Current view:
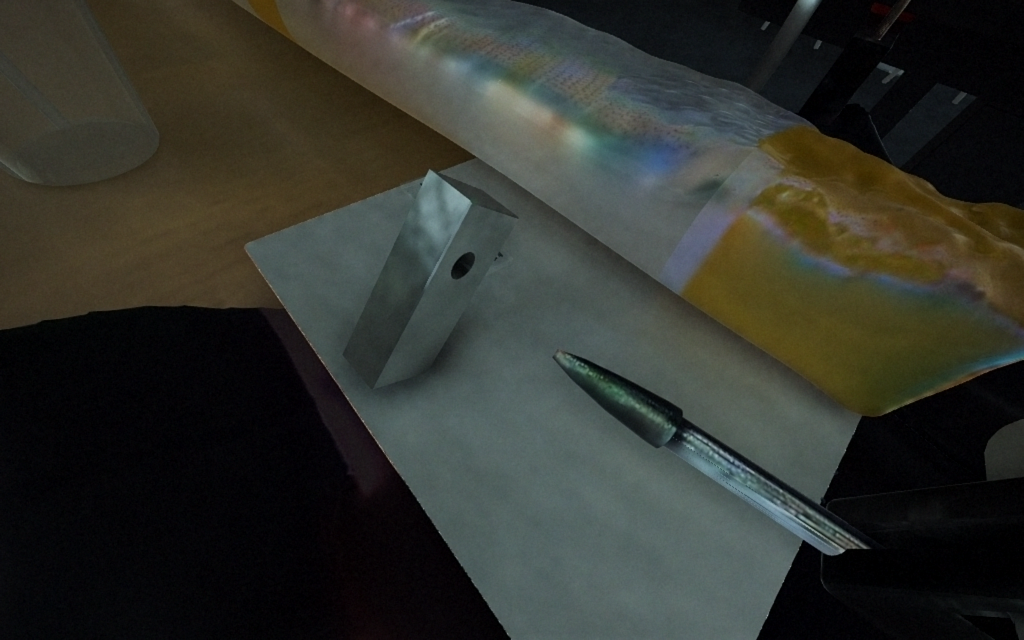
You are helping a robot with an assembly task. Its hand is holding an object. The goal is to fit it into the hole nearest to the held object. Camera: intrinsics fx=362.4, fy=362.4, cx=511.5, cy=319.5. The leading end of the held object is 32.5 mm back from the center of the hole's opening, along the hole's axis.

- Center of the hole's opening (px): (463, 266)
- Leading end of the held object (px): (554, 353)
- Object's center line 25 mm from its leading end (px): (651, 415)
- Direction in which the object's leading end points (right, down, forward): [-0.83, -0.53, 0.17]
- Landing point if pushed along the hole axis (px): (462, 271)
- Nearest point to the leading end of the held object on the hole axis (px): (557, 348)
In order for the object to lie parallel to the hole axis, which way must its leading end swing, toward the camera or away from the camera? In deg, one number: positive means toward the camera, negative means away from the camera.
-9.3
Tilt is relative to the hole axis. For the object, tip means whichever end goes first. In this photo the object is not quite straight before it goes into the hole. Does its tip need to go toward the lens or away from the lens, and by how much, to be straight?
Away from the lens, 9.3°
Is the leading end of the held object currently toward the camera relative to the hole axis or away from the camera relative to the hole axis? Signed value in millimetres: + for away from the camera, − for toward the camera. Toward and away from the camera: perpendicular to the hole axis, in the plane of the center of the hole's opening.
2
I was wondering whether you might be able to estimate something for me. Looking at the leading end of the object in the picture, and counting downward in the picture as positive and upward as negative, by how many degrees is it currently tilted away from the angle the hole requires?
+8.6°
